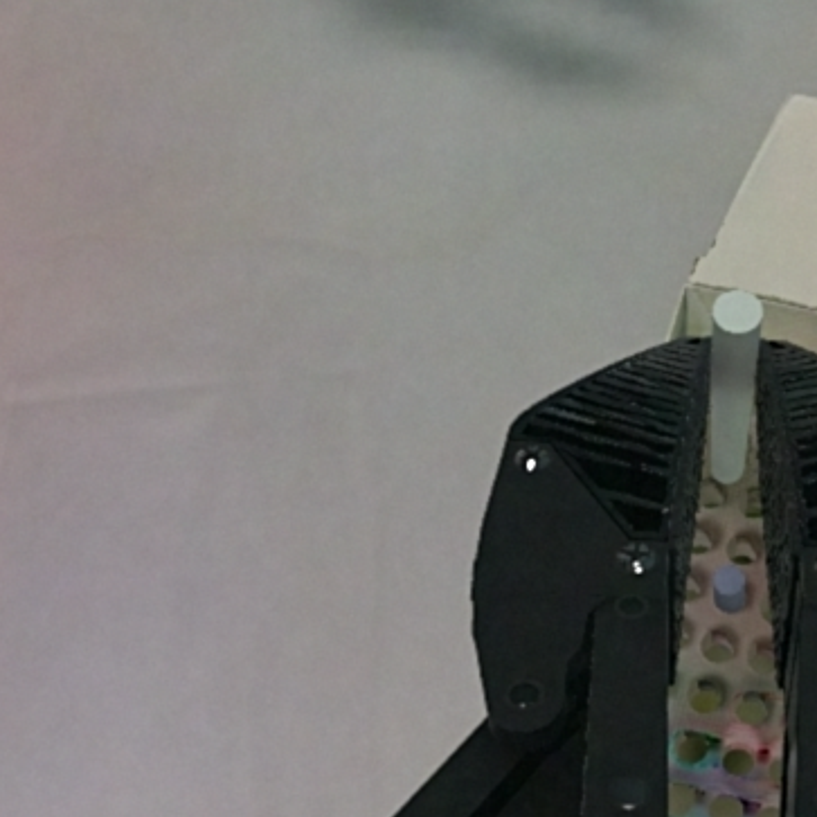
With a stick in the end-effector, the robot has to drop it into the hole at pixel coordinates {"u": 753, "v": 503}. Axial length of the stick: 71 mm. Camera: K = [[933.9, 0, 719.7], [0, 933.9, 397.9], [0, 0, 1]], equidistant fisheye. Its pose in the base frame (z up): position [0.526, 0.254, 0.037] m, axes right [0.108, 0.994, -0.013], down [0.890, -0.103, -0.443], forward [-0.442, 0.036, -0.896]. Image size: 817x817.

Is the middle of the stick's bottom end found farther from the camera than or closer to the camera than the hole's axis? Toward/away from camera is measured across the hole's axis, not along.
closer
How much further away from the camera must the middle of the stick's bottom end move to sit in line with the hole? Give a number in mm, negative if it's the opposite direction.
3.6
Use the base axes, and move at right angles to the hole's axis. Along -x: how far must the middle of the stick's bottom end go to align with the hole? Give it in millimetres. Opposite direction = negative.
2.6
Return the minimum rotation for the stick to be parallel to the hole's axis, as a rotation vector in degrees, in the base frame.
[2, 0, 0]
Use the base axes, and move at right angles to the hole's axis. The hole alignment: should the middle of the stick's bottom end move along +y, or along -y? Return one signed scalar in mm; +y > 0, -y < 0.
7.4
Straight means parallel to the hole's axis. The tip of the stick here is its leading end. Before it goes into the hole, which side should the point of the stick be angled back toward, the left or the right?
It should be angled back toward the right.
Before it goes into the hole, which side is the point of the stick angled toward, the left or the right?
It's angled toward the left.
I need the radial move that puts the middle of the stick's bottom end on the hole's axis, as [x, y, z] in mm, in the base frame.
[-2.6, 7.4, 0.0]
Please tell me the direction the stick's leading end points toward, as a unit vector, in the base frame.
[0.00, -0.03, -1.00]
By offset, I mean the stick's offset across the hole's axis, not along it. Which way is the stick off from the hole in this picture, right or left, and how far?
Left, 7.0 mm
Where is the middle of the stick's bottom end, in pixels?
(727, 468)
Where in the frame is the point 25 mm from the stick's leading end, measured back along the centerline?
(730, 424)
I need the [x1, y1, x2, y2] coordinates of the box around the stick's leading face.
[710, 453, 743, 484]
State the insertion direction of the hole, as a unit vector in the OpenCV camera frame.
[0.01, 0.44, 0.90]
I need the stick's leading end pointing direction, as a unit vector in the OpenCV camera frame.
[-0.02, 0.45, 0.89]
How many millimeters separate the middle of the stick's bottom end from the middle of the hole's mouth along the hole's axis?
33.8 mm
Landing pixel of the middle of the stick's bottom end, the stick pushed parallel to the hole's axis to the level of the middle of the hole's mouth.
(727, 515)
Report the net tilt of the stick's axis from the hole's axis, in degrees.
2
